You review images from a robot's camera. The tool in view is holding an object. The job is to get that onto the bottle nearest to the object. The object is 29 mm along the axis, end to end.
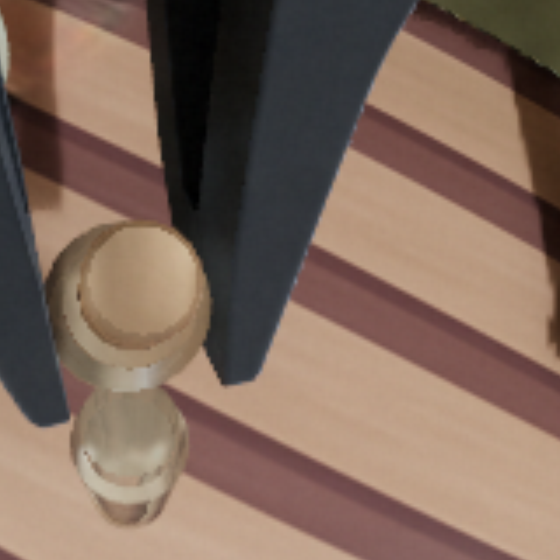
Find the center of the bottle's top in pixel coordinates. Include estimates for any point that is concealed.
x=129, y=425
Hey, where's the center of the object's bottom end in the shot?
x=118, y=318
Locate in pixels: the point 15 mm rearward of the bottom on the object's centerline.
x=128, y=302
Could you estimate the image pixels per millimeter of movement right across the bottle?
9.7
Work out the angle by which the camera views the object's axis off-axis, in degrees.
5.7
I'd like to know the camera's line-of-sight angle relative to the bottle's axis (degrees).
10.3
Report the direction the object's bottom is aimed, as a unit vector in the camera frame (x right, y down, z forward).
[-0.27, 0.05, 0.96]
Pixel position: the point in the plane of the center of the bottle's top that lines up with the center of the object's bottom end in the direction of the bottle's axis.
x=118, y=340
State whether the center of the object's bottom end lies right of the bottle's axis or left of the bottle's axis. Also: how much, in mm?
2 mm left
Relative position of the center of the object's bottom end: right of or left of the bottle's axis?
Left
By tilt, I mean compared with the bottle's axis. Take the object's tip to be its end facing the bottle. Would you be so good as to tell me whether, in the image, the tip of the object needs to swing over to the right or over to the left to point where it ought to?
It needs to swing 4.0° over to the right.
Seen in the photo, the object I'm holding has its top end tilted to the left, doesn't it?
No
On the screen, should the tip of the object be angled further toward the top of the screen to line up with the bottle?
No
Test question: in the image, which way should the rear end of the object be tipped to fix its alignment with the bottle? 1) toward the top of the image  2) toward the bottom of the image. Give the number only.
1
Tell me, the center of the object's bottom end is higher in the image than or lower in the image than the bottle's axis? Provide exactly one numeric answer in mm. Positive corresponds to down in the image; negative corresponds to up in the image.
-9
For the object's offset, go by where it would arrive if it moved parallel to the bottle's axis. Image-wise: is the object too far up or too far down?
Too far up
